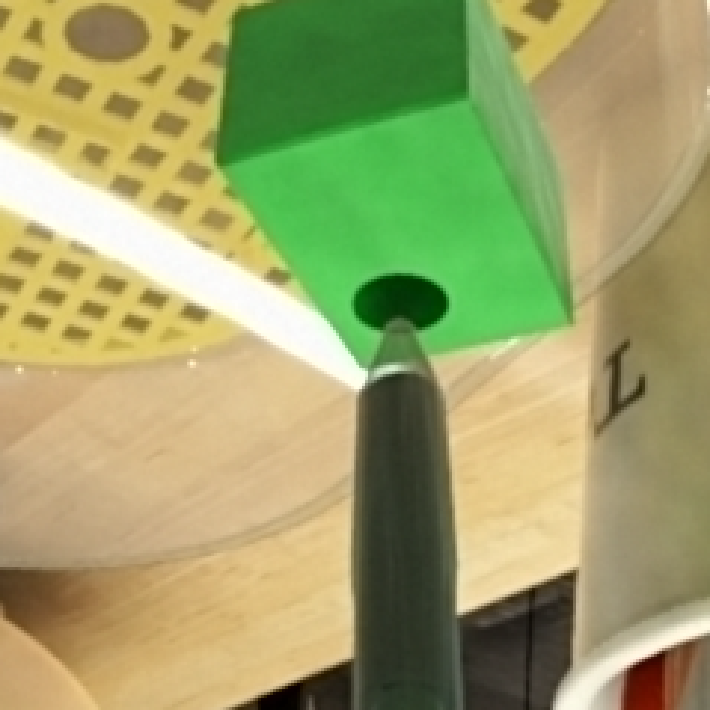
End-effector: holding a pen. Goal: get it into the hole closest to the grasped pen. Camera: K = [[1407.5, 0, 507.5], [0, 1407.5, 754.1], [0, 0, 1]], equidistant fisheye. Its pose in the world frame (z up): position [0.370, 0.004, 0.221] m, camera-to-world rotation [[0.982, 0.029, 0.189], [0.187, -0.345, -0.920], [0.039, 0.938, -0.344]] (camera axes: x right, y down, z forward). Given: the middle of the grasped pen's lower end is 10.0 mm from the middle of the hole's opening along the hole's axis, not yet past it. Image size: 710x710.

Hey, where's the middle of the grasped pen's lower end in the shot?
x=399, y=324
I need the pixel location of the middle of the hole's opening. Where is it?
x=400, y=304
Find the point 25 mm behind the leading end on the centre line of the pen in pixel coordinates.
x=401, y=437
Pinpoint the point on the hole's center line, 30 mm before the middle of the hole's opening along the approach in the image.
x=400, y=487
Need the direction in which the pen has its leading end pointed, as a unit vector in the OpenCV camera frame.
[-0.07, -0.76, 0.65]
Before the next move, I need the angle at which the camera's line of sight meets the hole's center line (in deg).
51
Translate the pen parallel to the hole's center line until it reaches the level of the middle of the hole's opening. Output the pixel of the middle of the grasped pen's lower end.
x=399, y=266
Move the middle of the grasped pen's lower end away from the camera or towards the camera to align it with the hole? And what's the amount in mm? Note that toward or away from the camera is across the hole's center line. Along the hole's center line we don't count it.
8.3 mm away
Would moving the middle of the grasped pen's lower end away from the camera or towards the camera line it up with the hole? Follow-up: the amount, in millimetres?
8.3 mm away
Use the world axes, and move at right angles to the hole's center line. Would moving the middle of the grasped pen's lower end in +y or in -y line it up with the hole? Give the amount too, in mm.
8.2 mm -y
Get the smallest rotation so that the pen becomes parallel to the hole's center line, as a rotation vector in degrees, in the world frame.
[20, 2, 0]
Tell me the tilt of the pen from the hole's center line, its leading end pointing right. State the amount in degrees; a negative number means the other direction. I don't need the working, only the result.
0
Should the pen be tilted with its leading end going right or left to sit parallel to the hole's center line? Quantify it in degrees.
0°
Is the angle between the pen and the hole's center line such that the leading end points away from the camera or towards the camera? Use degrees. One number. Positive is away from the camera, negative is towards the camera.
21
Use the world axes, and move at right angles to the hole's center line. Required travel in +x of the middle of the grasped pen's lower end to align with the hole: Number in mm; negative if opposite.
1.1
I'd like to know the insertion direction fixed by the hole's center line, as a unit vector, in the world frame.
[0.00, 0.00, -1.00]
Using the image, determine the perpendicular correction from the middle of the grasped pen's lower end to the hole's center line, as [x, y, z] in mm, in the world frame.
[1.1, -8.2, 0.0]
